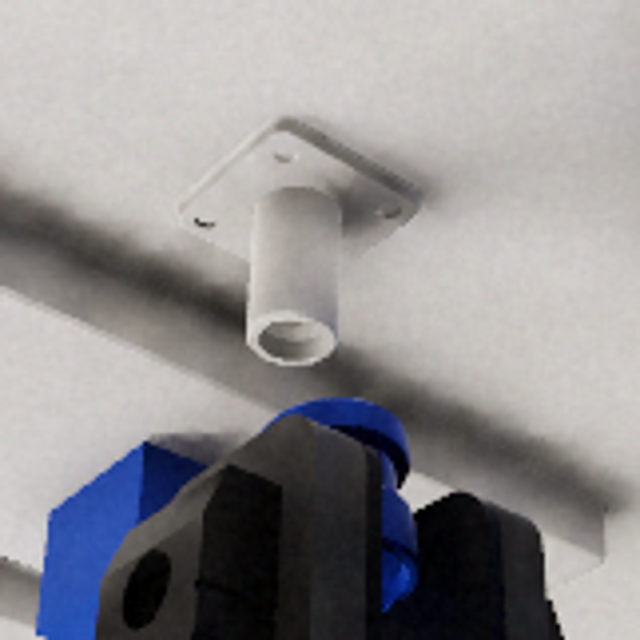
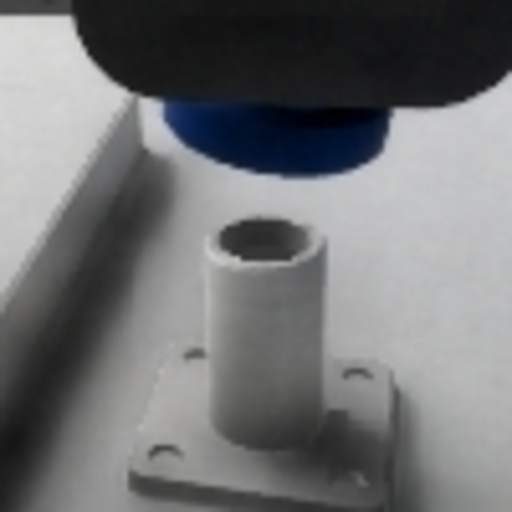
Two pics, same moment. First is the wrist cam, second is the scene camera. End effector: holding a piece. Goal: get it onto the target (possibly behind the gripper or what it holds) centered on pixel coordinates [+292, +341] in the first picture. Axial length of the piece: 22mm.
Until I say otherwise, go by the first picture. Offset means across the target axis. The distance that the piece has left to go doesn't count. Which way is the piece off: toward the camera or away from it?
Away from the camera, 1.6 mm.
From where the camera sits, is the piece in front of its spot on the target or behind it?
behind
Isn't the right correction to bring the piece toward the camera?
Yes
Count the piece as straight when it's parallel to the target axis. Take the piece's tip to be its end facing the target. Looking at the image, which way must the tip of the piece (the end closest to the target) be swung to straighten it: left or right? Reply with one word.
right
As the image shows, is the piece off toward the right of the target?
Yes
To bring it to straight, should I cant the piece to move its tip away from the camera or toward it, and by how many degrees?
Tip toward the camera, 7°
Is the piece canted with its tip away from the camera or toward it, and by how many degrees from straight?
Tip away from the camera, 7°
